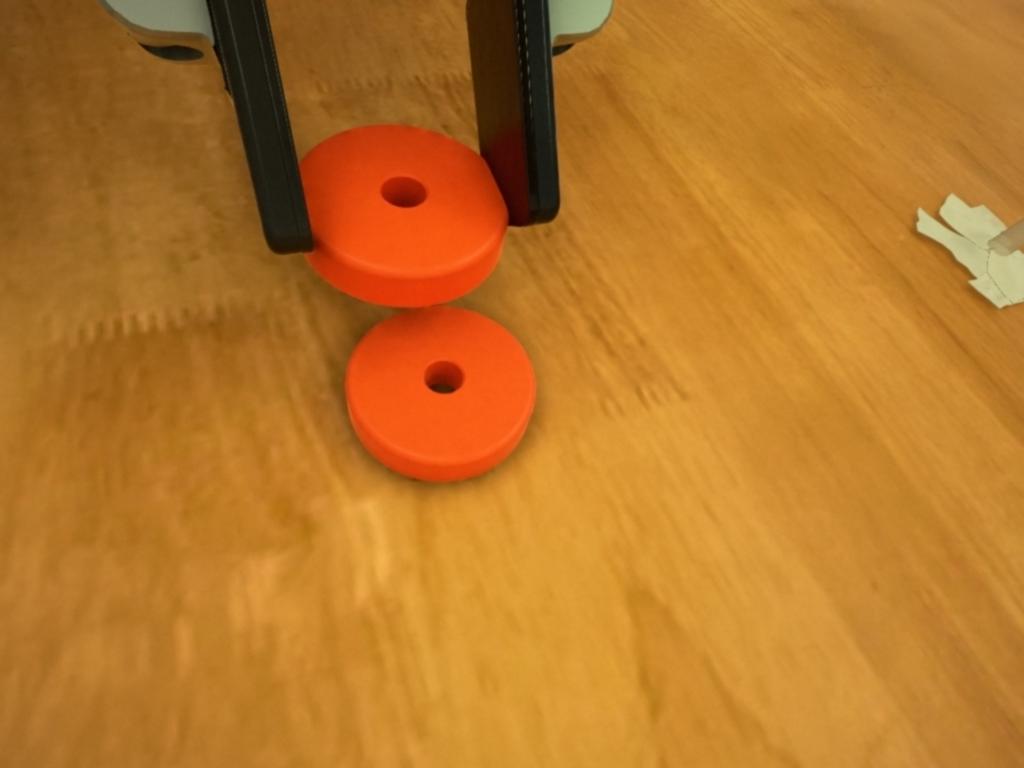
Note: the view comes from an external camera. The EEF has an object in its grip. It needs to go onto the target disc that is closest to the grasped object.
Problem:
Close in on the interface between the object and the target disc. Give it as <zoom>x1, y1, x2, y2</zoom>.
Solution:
<zoom>140, 0, 680, 540</zoom>
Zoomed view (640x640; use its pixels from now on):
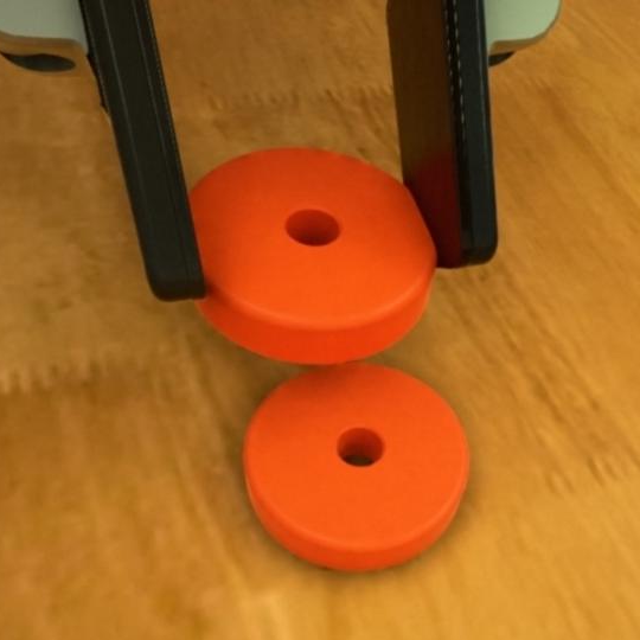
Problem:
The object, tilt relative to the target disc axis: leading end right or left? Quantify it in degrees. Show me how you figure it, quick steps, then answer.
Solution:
Leading end at (311,273)
10 mm back along its center line: (312,223)
If it were straight, that would be at (311,221)
The difference has a component of 1.4 px right
At about 7.04 px/mm, that's 1.4 / 7.04 = 0.2 mm
Its top leans asin(0.2 / 10) = 1° that way, so its leading end points left
Final answer: Left, 1°
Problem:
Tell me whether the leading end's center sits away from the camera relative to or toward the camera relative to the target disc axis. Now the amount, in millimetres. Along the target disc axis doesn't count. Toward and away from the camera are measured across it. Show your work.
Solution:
Leading end at (311,273), target disc at (360,445)
Gap along the axis ≈ 18.1 mm
Pushed straight on, it lands at (311,350)
Its miss has a component of 91.7 px away from the camera
Scale that way ≈ 4.59 px/mm
Offset = 91.7 / 4.59 = 20.0 mm
Final answer: Away, 20.0 mm
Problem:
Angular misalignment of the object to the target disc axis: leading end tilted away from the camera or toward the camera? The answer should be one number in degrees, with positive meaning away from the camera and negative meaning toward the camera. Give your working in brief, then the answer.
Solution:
Leading end at (311,273)
10 mm back along its center line: (312,223)
If it were straight, that would be at (311,221)
The difference has a component of 1.6 px toward the camera
At about 4.52 px/mm, that's 1.6 / 4.52 = 0.4 mm
Its top leans asin(0.4 / 10) = 2° that way, so its leading end points away from the camera
Final answer: 2
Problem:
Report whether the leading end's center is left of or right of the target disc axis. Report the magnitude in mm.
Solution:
Left, 9.1 mm
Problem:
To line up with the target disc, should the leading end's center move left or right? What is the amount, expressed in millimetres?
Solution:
Right, 9.1 mm
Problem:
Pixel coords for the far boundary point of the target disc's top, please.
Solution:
(362,358)
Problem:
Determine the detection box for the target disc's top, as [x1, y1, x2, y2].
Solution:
[245, 359, 469, 547]
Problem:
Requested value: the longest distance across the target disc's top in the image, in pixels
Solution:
226 px
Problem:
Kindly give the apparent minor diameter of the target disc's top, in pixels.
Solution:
187 px
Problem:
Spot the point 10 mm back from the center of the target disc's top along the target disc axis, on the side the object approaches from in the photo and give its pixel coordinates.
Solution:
(364,409)
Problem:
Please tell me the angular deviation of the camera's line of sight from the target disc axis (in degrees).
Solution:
34°
